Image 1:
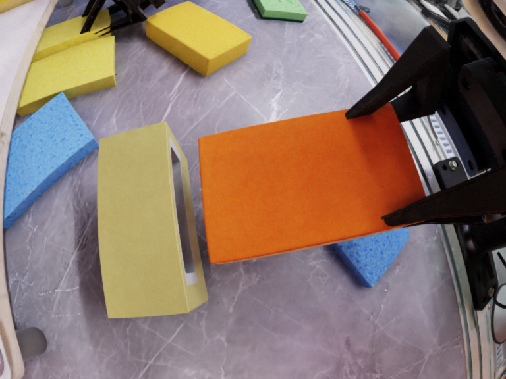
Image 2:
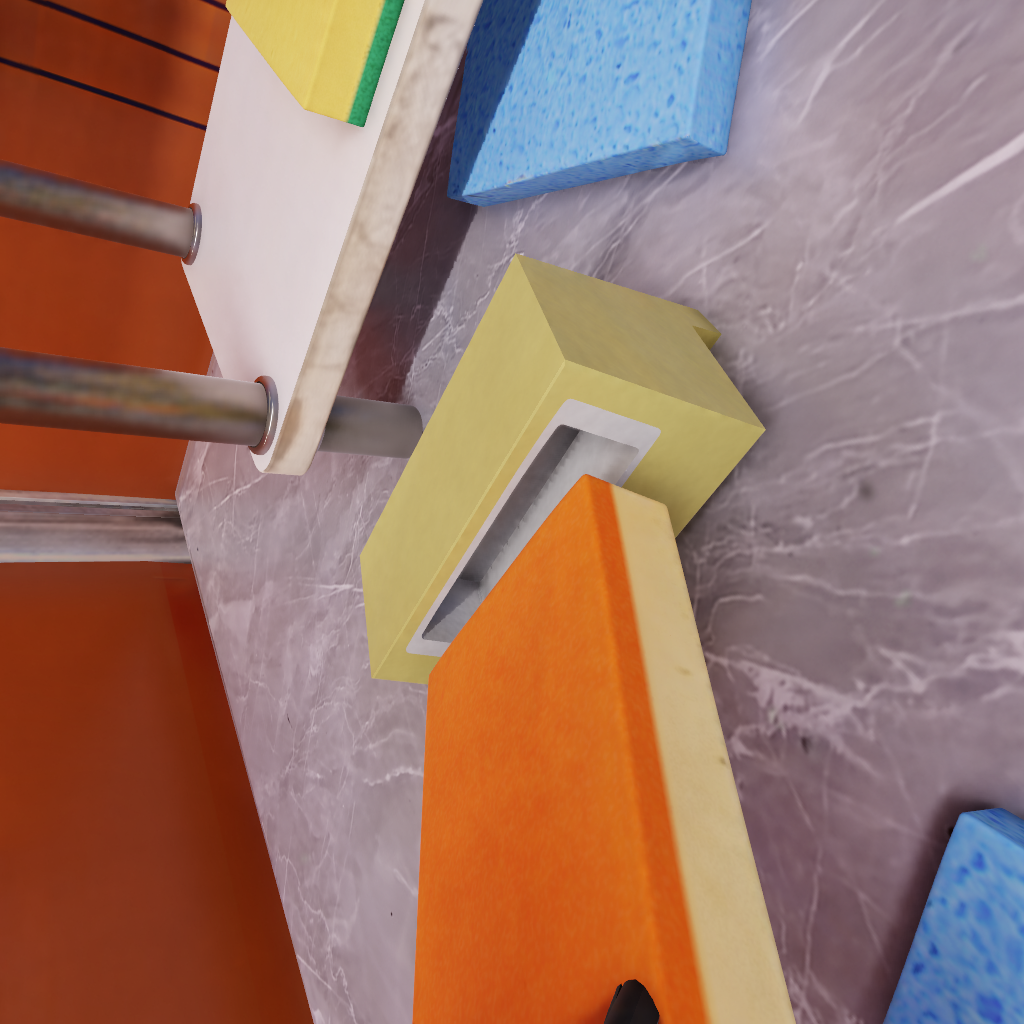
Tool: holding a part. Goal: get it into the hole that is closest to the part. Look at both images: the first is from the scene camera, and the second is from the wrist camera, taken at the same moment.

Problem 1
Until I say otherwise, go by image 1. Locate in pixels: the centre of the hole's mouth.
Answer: (181, 209)
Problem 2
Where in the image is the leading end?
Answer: (206, 200)
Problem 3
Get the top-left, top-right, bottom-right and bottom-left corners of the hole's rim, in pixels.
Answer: (170, 144), (180, 160), (195, 273), (185, 273)
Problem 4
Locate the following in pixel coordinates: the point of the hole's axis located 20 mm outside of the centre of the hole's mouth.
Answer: (215, 202)
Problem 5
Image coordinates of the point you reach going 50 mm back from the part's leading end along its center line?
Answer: (297, 183)
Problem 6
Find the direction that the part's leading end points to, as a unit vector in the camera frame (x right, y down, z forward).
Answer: [-0.98, 0.18, 0.11]
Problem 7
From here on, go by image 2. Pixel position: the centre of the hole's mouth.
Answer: (521, 551)
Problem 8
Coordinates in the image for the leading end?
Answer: (536, 594)
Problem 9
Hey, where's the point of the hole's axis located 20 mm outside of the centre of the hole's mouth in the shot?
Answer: (541, 618)
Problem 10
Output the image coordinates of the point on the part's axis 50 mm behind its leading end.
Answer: (555, 819)
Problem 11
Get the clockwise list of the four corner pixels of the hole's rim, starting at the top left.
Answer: (555, 422), (642, 448), (495, 649), (418, 638)
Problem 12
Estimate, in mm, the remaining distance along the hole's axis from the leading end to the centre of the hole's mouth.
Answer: 15.2 mm
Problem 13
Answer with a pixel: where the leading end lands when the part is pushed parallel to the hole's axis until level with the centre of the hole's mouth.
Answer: (521, 544)
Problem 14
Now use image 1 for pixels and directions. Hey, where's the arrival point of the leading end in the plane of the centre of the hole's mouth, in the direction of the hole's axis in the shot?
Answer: (180, 205)
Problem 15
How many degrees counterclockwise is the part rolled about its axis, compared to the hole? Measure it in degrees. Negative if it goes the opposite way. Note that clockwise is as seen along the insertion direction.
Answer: -0.9
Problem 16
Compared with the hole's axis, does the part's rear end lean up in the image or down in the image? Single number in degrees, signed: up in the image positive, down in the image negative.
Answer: -0.4
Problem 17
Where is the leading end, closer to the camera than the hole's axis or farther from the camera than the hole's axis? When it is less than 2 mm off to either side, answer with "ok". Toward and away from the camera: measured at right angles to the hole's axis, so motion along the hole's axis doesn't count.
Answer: ok
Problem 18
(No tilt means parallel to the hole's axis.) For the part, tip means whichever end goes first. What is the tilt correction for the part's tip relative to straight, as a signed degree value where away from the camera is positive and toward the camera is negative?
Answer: -9.7°
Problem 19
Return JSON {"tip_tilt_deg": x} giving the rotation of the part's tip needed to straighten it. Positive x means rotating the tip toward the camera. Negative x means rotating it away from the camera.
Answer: {"tip_tilt_deg": 9.7}
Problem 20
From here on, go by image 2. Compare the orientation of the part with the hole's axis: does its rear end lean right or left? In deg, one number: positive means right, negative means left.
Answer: -9.1
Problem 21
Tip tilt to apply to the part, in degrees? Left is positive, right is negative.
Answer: +9.1°
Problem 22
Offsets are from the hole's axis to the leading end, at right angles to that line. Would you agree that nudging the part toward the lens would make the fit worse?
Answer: Yes
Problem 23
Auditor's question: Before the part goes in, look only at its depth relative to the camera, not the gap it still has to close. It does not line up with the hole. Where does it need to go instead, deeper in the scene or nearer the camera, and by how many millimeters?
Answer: Deeper in the scene, 2.3 mm
